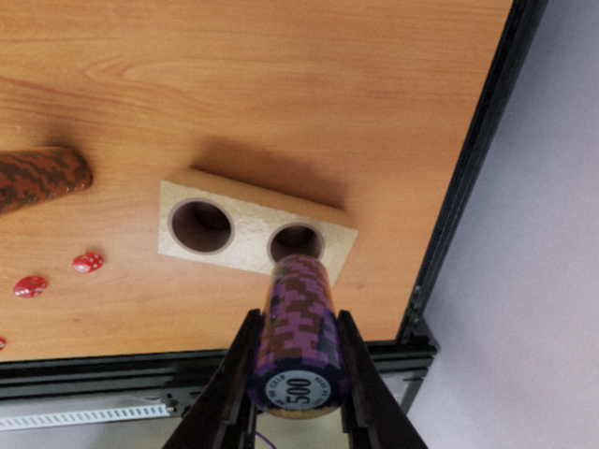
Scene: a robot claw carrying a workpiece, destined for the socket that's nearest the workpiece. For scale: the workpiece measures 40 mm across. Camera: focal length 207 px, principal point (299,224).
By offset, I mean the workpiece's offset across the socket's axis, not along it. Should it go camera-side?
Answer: Yes.

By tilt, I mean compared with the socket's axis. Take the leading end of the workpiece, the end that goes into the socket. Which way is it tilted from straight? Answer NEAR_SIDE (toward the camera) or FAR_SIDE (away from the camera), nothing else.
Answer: FAR_SIDE

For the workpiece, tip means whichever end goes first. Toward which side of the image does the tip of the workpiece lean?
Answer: Right
